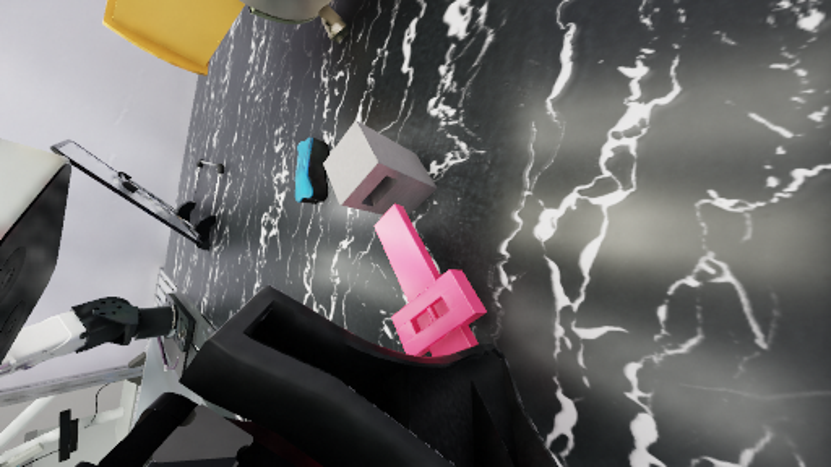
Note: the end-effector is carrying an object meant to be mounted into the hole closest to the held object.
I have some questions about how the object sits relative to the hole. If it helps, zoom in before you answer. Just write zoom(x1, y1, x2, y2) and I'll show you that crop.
zoom(270, 140, 470, 340)
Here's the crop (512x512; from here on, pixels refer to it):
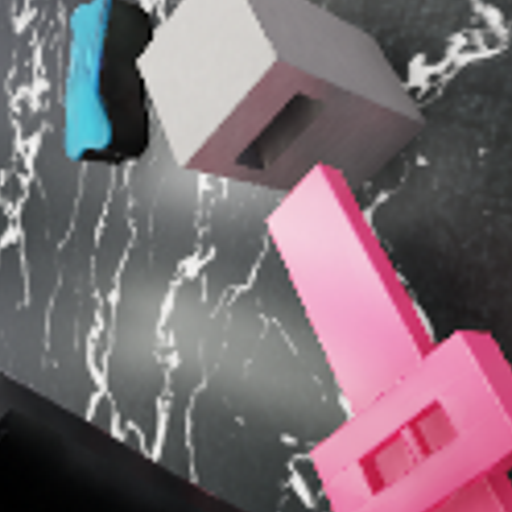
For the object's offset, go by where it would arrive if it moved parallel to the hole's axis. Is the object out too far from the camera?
Yes
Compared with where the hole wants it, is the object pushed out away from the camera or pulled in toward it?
Pushed out
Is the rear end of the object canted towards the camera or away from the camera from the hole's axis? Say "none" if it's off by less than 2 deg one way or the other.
towards
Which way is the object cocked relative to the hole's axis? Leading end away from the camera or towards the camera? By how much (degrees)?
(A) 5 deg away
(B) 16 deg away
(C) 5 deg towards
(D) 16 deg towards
A
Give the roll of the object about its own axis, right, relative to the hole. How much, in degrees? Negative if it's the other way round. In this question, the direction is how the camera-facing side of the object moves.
-1
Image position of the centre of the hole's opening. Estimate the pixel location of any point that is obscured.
[280, 133]
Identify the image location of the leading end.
[301, 195]
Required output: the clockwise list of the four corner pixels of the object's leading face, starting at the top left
[318, 161], [339, 168], [286, 225], [264, 220]
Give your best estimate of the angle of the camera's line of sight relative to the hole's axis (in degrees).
54 deg
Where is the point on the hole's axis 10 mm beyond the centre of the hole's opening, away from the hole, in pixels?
[293, 160]
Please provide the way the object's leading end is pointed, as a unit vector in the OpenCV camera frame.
[-0.41, -0.76, 0.50]
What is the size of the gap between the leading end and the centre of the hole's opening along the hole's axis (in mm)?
15 mm
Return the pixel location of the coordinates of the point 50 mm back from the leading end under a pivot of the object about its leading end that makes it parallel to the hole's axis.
[375, 346]
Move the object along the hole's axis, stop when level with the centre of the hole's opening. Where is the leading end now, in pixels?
[281, 154]
